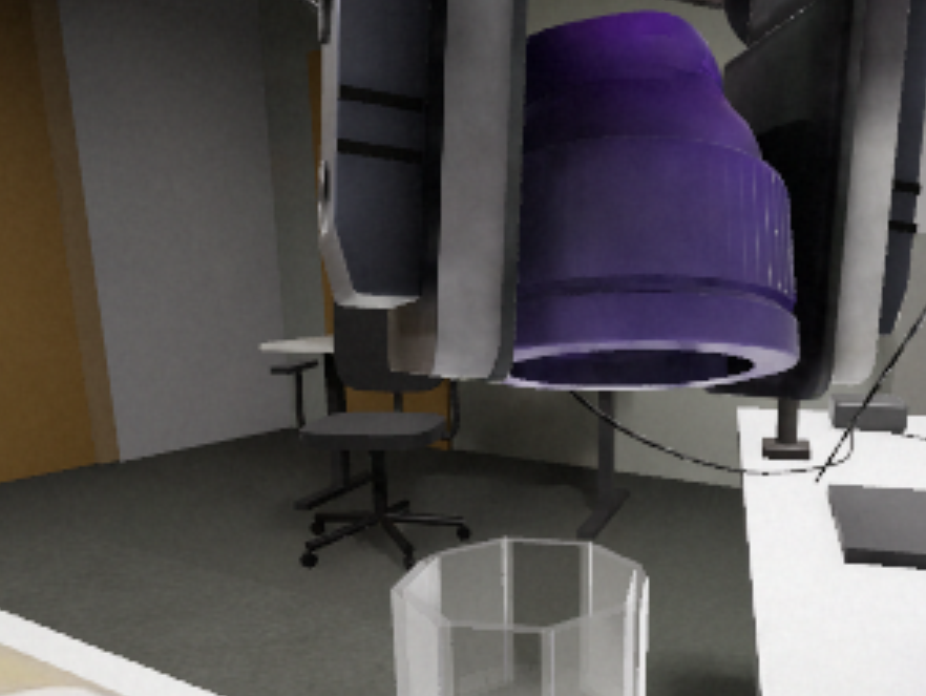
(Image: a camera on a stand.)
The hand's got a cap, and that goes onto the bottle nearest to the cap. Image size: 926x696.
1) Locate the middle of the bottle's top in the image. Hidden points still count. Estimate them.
[522, 577]
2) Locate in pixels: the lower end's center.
[626, 372]
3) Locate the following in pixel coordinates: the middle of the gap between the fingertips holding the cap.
[623, 386]
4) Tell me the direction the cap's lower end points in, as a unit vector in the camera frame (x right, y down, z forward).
[0.01, 1.00, -0.03]
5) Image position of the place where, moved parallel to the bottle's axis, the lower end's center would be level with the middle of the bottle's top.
[622, 579]
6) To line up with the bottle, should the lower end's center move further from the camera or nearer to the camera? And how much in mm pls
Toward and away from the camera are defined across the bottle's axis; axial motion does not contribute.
further, 0.4 mm
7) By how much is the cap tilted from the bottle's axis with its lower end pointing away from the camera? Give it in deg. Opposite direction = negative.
-15
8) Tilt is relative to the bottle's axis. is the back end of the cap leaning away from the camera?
yes
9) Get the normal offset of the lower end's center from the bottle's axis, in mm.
10.5 mm
